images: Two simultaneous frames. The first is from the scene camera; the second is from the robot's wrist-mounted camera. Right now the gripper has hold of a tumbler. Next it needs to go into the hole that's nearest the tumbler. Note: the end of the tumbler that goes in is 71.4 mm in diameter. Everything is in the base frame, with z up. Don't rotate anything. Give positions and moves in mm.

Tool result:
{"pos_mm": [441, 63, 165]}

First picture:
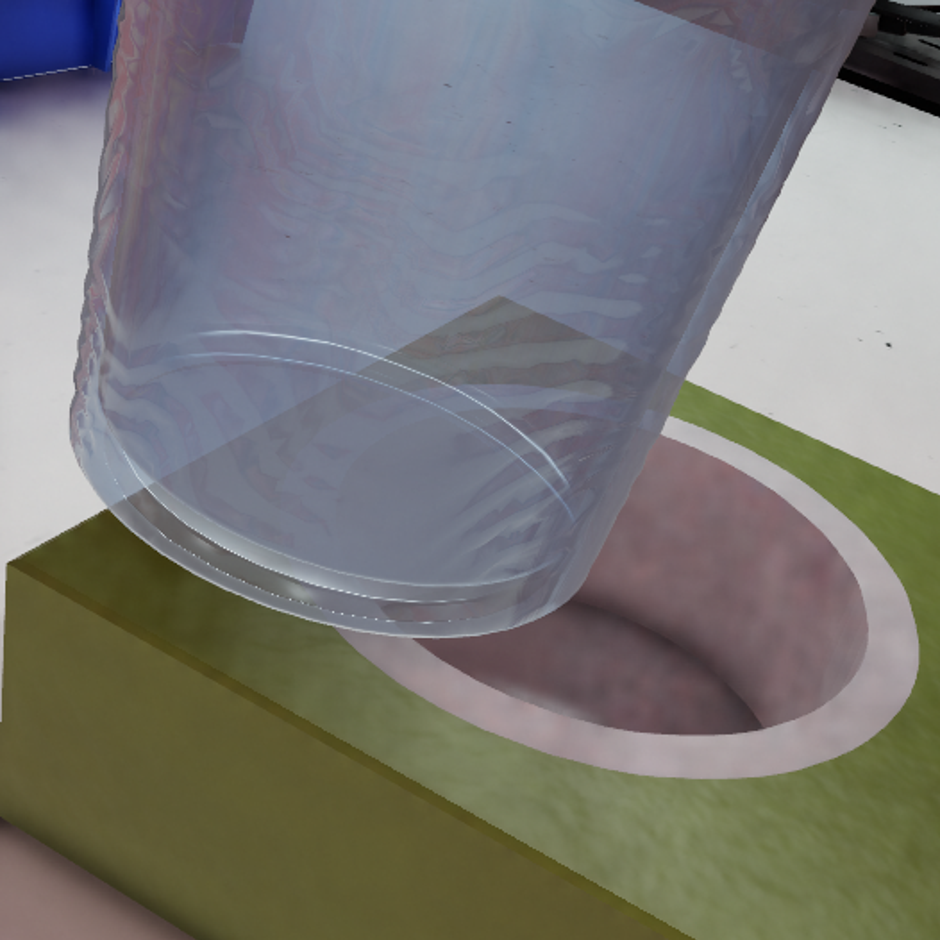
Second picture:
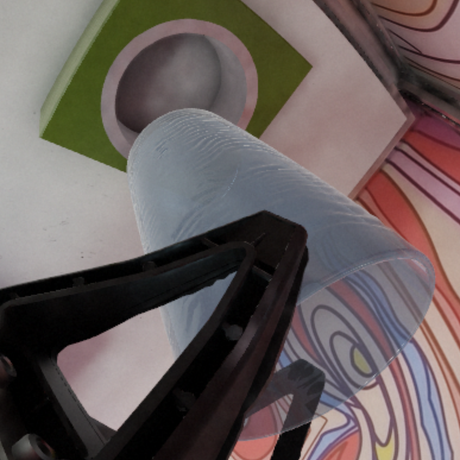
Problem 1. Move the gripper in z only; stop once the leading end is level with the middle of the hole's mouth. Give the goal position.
[441, 63, 160]
